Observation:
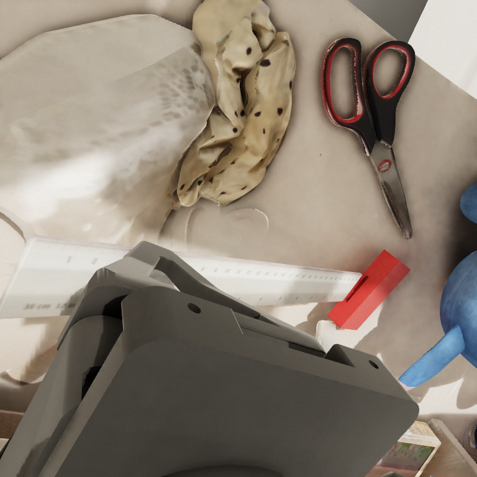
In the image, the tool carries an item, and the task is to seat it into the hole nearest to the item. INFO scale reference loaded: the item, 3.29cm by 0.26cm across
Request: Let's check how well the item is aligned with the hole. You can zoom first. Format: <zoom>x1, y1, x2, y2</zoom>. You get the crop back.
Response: <zoom>300, 230, 400, 330</zoom>
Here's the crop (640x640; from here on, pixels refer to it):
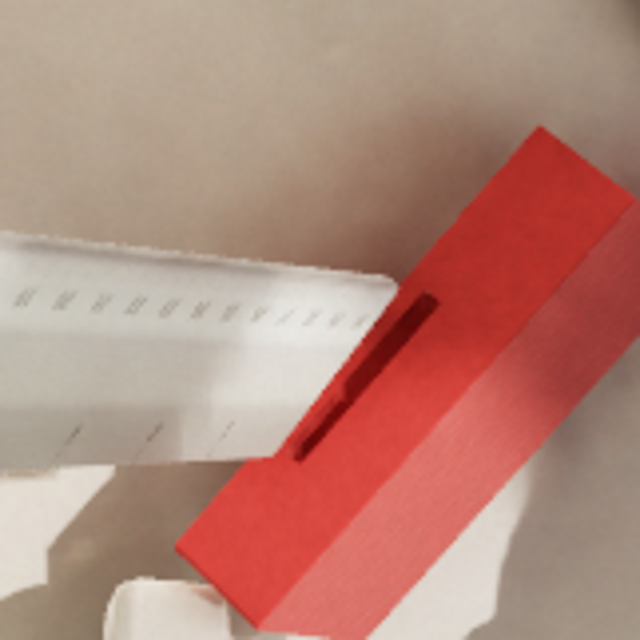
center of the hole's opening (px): [361, 377]
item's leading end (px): [330, 368]
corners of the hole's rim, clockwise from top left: [424, 289], [441, 303], [299, 465], [284, 451]
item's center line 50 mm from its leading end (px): [200, 364]
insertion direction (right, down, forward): [0.56, 0.22, 0.80]
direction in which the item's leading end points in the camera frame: [0.58, 0.11, 0.81]
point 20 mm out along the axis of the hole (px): [319, 361]
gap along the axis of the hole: 21.0 mm
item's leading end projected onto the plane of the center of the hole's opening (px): [374, 385]
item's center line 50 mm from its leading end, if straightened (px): [206, 320]
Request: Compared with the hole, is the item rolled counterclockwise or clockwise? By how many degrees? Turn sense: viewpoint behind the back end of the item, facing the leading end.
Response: counterclockwise, 2°
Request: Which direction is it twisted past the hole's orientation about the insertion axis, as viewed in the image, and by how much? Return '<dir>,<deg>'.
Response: counterclockwise,2
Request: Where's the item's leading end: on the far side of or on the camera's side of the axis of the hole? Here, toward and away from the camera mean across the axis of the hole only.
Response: camera's side
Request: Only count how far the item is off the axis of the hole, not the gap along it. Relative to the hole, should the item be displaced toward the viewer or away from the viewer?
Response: Away from the viewer
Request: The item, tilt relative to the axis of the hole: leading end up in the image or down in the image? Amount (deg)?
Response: up, 7°
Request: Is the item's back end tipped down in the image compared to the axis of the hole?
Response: yes
